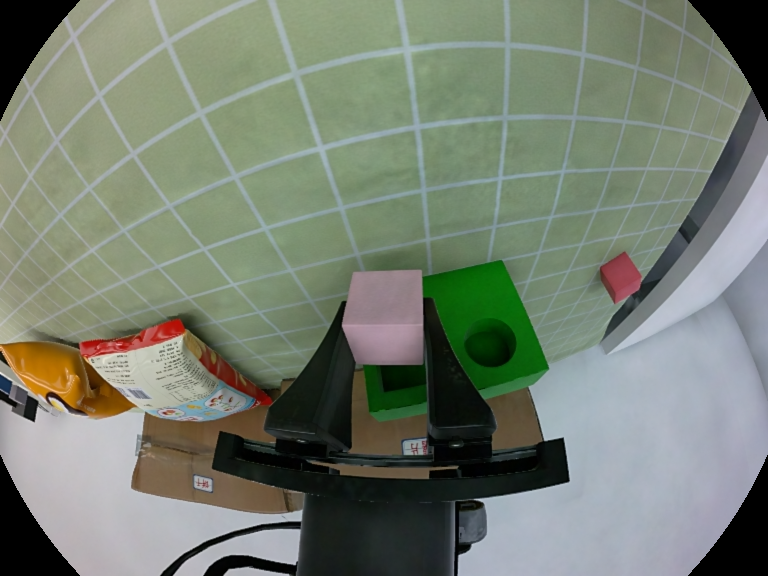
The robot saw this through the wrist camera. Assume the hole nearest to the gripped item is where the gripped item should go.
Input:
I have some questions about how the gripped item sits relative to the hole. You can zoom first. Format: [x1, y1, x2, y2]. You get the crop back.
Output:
[300, 260, 460, 420]
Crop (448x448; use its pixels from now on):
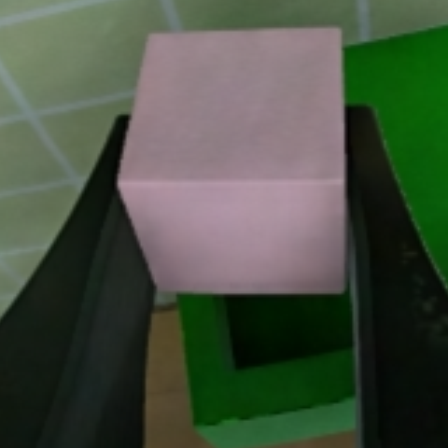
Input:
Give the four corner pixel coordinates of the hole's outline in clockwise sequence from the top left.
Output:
[203, 231], [351, 200], [384, 341], [223, 372]
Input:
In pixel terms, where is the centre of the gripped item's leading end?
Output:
[255, 218]
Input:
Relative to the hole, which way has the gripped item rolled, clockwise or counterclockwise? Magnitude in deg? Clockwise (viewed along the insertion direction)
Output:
11° clockwise
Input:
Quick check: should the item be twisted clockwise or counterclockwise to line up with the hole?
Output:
counterclockwise
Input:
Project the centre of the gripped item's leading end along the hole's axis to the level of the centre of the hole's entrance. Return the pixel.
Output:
[274, 276]
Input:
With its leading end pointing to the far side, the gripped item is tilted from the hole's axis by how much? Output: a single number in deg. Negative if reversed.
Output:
-8
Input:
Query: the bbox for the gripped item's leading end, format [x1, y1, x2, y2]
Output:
[157, 148, 345, 294]
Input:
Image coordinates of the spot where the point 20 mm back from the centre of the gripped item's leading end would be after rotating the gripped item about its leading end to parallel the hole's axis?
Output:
[239, 169]
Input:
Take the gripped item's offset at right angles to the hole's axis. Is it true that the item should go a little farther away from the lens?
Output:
No
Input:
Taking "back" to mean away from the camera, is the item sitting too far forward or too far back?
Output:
too far back
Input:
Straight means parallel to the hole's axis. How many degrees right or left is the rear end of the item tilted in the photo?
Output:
5° right.
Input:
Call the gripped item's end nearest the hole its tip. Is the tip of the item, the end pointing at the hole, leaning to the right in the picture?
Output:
No
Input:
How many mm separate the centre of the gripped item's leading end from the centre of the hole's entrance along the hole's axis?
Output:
32 mm
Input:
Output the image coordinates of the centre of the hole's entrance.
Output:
[290, 284]
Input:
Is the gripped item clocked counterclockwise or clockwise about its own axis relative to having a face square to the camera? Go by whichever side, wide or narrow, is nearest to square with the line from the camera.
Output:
Clockwise
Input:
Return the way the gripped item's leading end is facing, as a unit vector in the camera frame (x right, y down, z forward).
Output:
[0.11, 0.70, 0.71]
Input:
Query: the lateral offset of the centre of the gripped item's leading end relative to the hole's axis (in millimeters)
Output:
4
